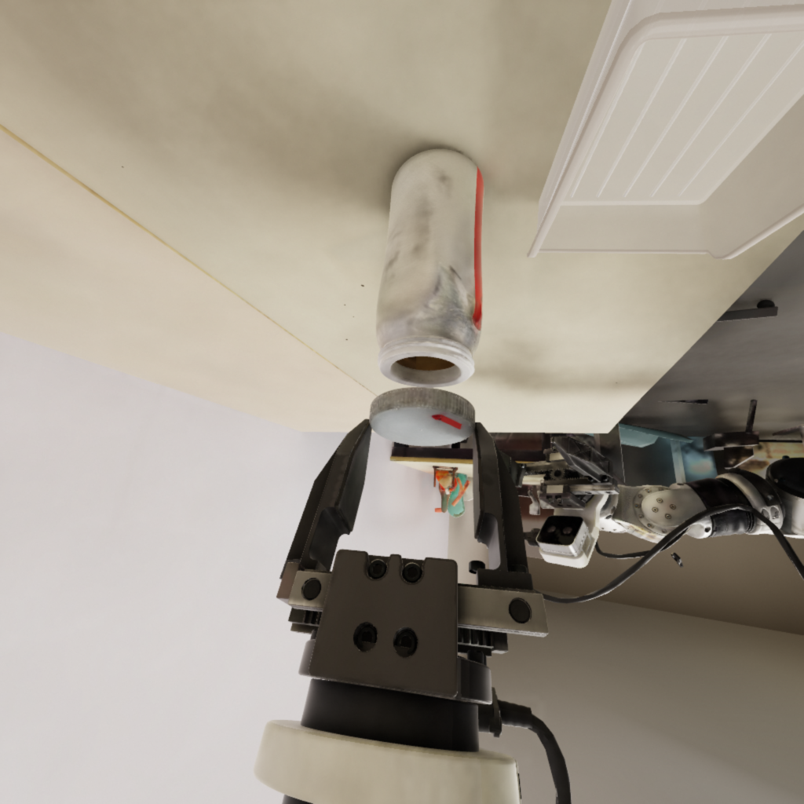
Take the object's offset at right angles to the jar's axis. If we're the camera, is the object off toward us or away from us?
away from us

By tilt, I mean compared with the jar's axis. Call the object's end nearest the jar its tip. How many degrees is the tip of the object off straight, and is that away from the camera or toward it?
10°, away from the camera

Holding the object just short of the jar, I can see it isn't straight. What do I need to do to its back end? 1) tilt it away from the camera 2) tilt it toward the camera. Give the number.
1
